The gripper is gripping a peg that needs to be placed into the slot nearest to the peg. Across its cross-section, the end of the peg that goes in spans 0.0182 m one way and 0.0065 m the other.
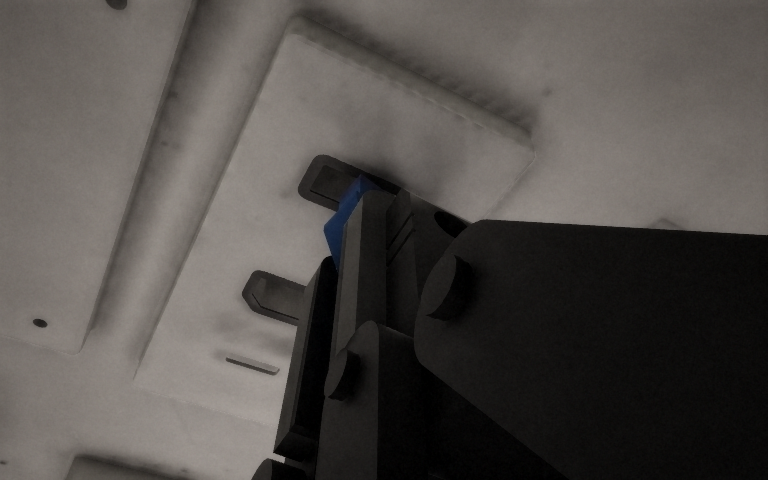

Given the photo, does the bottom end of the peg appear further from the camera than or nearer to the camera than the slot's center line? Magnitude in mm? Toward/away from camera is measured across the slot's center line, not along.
0 mm
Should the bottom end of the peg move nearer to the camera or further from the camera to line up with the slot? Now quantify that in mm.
0 mm
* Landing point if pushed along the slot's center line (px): (387, 198)
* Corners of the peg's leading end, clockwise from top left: (360, 173), (432, 225), (411, 246), (339, 196)
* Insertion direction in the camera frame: [0.02, -0.68, 0.73]
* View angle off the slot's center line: 38.7°
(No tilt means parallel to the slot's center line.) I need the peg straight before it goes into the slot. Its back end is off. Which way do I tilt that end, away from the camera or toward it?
Away from the camera.
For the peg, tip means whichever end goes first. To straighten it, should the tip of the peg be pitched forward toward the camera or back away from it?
The tip should be pitched forward toward the camera.
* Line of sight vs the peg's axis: 31.0°
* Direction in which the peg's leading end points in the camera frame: [0.00, -0.56, 0.83]
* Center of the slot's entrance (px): (360, 196)
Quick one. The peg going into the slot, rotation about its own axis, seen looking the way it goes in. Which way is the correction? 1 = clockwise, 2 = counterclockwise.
2
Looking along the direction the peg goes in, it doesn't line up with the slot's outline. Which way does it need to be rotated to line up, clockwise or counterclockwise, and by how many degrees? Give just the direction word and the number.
counterclockwise 11.4
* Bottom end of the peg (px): (386, 211)
